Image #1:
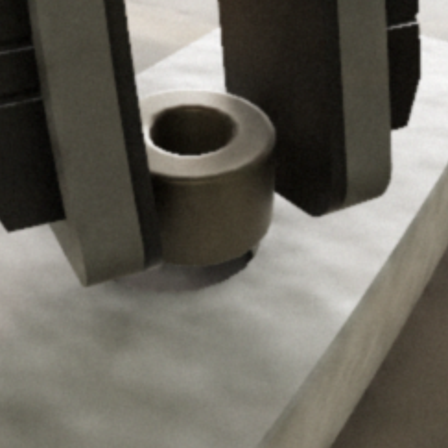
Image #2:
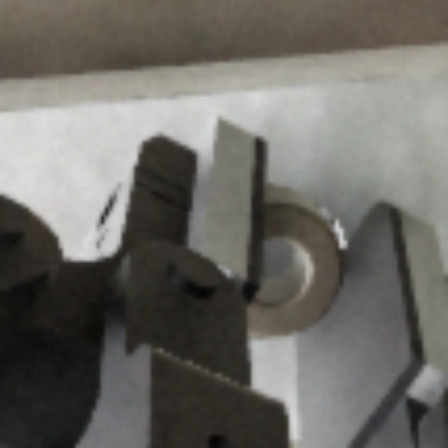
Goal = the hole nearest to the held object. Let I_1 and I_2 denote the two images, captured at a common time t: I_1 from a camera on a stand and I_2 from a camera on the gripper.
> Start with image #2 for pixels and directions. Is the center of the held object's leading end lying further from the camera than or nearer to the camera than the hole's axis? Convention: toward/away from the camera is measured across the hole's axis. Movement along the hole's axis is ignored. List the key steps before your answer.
Image #2: leading end at (263, 248), hole at (266, 264)
Image #1: leading end at (192, 214), hole at (167, 227)
Let g be the gap along the axis, d the offset away from image #2's camera, and s the offset to the right in image #2
s ≈ 0.2 mm
In image #2 it looks -2.0 mm out along the axis: 0.28 g + 0.96 d = -2.0
In image #1 it looks 1.4 mm out along the axis: 0.77 g + 0.25 d - 0.58 s = 1.4
Solving: g = 2.9 mm, d = -2.9 mm
Answer: nearer
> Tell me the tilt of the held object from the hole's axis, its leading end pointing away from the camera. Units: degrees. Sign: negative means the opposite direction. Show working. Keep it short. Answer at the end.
Leading end at (263, 248)
10 mm back along its center line: (273, 270)
If it were straight, that would be at (270, 270)
The difference has a component of 1.4 px further from the camera
At about 8.06 px/mm, that's 1.4 / 8.06 = 0.2 mm
Its tail end leans asin(0.2 / 10) = 1° that way, so its leading end points nearer to the camera
Answer: -1
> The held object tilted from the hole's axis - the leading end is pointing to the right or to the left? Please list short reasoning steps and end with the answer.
Leading end at (263, 248)
10 mm back along its center line: (273, 270)
If it were straight, that would be at (270, 270)
The difference has a component of 2.8 px to the right
At about 8.48 px/mm, that's 2.8 / 8.48 = 0.3 mm
Its tail end leans asin(0.3 / 10) = 2° that way, so its leading end points to the left
Answer: left
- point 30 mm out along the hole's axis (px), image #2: (291, 338)
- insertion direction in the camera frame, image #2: [-0.08, -0.29, 0.95]
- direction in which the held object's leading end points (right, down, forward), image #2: [-0.12, -0.30, 0.95]
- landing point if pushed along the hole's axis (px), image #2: (261, 242)
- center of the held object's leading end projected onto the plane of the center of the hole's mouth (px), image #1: (192, 235)
